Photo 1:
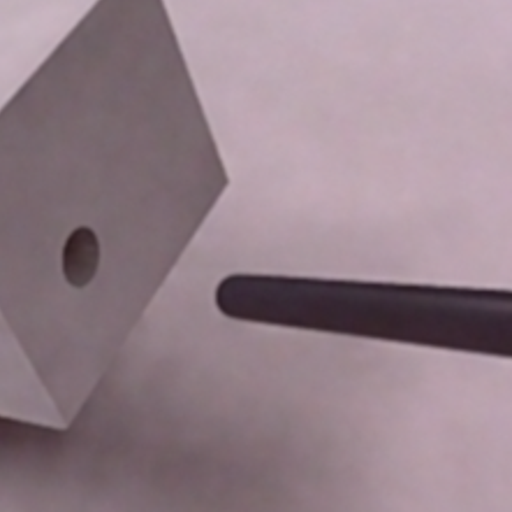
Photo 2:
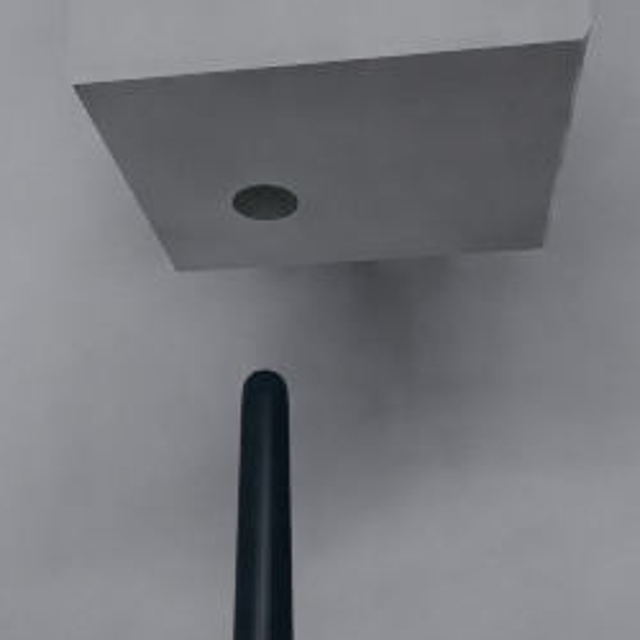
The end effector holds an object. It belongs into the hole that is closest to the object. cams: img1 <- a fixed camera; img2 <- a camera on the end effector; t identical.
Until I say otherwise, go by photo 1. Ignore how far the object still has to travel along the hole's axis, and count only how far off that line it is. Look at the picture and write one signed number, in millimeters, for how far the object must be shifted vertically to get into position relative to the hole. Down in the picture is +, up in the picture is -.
-1.9 mm
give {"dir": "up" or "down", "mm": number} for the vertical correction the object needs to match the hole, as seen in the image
{"dir": "up", "mm": 1.9}
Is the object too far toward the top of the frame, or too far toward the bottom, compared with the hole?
Too far toward the bottom
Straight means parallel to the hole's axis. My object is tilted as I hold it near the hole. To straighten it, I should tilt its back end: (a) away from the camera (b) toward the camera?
a
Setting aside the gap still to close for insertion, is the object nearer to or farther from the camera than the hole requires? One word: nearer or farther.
farther
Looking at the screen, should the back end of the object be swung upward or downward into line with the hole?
downward
